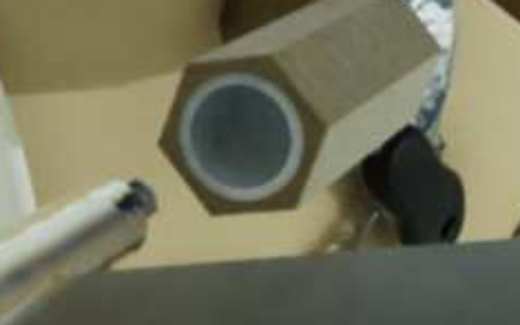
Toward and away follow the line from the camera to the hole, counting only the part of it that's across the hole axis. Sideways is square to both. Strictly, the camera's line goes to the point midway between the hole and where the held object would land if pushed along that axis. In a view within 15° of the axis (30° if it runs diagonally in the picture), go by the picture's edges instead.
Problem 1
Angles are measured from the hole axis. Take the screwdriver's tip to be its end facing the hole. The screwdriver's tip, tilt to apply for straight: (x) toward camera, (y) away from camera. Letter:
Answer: y
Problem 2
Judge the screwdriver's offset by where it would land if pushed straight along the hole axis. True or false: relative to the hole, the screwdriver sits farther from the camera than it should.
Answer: True
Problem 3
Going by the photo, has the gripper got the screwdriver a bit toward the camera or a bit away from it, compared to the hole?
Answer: A bit away from the camera, 5.0 mm.
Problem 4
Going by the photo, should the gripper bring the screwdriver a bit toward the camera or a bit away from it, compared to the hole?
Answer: A bit toward the camera, 5.0 mm.
